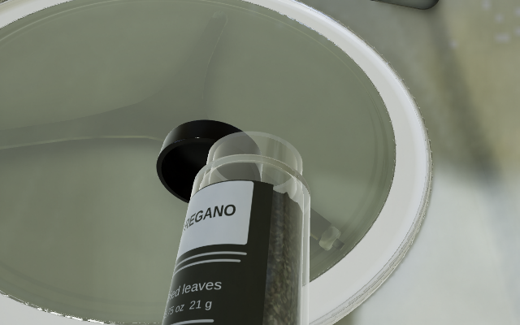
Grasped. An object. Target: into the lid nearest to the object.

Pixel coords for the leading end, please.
[255, 163]
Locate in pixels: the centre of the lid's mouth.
[208, 176]
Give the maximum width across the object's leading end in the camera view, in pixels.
95 px
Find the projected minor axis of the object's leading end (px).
59 px
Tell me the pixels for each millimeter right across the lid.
2.4
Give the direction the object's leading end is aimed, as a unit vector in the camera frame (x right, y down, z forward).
[0.08, -0.78, 0.63]
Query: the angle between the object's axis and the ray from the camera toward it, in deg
52°
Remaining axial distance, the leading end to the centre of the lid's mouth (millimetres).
2.5 mm
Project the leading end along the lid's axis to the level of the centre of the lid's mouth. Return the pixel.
[255, 159]
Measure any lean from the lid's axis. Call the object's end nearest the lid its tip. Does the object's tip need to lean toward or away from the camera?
It needs to lean away from the camera.
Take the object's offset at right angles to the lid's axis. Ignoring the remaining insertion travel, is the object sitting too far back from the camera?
No.
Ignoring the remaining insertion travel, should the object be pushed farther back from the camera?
Yes.
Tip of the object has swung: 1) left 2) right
1
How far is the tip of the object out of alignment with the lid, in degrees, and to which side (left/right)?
2 degrees, left
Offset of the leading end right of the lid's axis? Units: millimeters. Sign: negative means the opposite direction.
17.7
